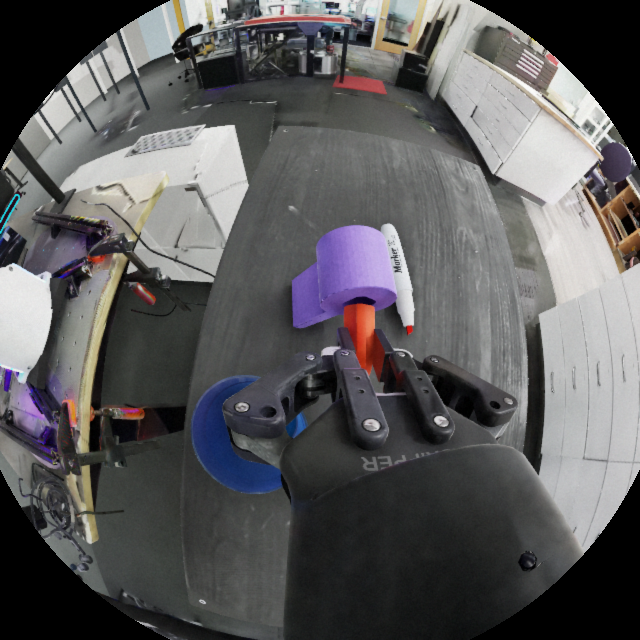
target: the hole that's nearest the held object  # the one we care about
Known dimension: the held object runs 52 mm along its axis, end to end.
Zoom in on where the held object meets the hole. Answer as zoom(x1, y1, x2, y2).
zoom(300, 260, 420, 380)
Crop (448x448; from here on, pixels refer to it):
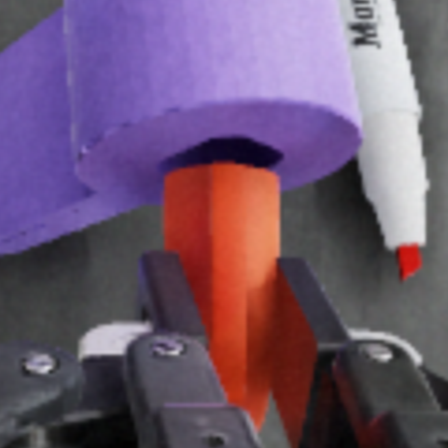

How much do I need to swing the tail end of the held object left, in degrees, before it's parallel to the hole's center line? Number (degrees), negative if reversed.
-6

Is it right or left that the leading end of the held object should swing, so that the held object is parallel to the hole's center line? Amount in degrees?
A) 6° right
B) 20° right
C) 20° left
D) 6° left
D

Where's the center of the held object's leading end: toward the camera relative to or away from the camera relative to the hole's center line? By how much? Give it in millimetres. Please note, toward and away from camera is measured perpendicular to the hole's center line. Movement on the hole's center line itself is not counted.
Away, 4.8 mm

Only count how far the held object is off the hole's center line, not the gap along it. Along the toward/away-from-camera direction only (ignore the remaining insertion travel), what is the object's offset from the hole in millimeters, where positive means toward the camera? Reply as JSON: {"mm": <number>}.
{"mm": -4.8}

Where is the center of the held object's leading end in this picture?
[221, 176]

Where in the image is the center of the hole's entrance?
[220, 161]

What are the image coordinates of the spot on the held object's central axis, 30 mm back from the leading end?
[222, 327]

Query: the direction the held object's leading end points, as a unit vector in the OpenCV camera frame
[0.04, -0.96, 0.26]

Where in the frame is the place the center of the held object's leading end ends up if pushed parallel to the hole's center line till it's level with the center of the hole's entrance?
[220, 169]

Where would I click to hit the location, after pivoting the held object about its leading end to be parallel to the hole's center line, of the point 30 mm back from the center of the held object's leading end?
[238, 326]
